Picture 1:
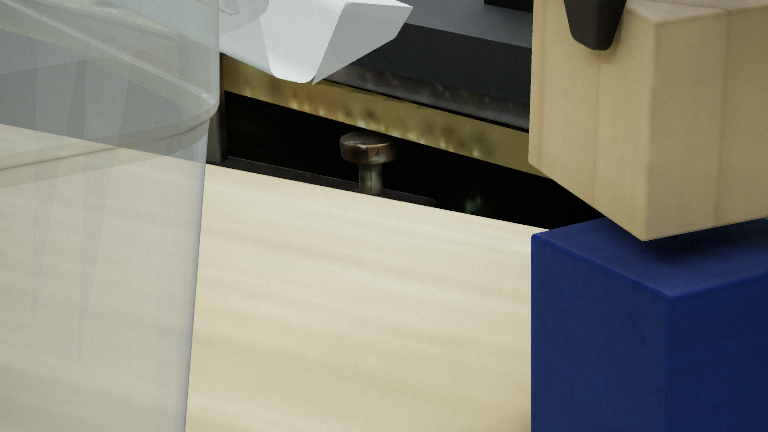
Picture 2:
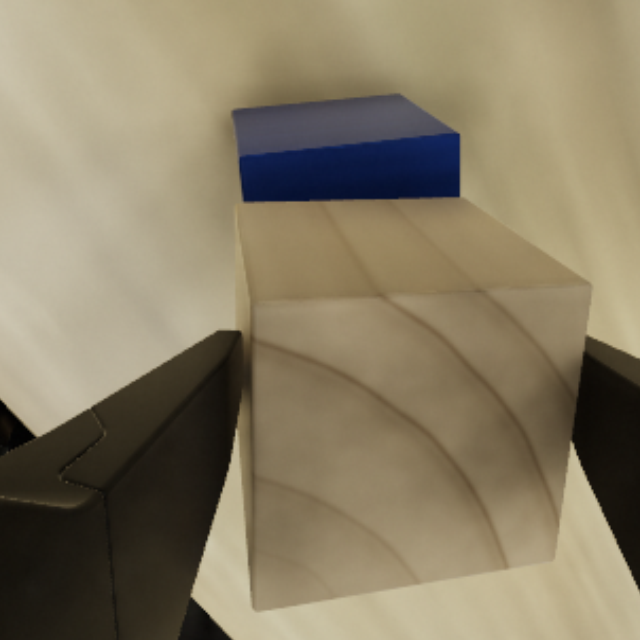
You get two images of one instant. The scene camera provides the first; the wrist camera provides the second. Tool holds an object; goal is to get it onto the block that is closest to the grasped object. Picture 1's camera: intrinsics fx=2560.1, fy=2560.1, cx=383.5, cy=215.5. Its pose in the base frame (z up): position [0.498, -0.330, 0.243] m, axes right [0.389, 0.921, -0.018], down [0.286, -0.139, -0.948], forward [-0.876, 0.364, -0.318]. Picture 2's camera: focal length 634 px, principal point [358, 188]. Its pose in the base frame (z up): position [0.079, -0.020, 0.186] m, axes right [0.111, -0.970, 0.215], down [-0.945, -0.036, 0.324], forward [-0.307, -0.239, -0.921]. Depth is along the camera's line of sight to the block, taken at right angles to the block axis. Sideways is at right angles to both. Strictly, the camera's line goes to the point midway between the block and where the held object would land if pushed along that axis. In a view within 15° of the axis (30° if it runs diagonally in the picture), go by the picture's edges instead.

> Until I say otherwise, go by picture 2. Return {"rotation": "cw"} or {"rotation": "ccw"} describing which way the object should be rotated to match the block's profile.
{"rotation": "ccw"}
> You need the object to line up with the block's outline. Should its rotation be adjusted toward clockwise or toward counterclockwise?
It should be adjusted toward counterclockwise.
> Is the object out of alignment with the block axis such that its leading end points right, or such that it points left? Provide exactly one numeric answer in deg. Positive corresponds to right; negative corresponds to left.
-2.4
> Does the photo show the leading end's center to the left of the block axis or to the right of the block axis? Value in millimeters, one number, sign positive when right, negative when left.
-7.6
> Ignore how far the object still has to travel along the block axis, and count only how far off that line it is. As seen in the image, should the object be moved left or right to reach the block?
Right
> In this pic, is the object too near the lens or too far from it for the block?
Too far
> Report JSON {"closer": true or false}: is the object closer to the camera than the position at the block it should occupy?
{"closer": false}
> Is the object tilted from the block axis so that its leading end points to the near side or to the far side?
Far side
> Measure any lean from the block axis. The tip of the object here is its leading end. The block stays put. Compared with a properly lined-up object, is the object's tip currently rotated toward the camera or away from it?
The tip is rotated 3.9° away from the camera.
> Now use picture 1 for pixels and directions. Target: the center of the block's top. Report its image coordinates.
[687, 241]
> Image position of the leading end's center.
[679, 183]
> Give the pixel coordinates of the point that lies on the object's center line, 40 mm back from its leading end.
[688, 17]
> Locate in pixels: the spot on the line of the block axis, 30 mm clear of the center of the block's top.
[690, 114]
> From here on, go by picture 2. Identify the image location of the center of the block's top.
[359, 248]
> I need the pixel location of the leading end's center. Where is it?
[350, 308]
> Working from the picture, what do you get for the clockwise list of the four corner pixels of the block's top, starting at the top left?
[236, 156], [463, 131], [461, 325], [261, 359]
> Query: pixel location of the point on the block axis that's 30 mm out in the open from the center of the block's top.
[392, 312]
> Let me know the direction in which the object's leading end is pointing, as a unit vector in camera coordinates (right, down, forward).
[-0.23, -0.25, 0.94]
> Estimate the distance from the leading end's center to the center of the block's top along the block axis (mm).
10.5 mm
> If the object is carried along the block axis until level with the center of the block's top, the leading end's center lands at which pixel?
[342, 286]
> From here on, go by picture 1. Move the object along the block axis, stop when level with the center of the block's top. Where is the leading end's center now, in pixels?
[678, 227]
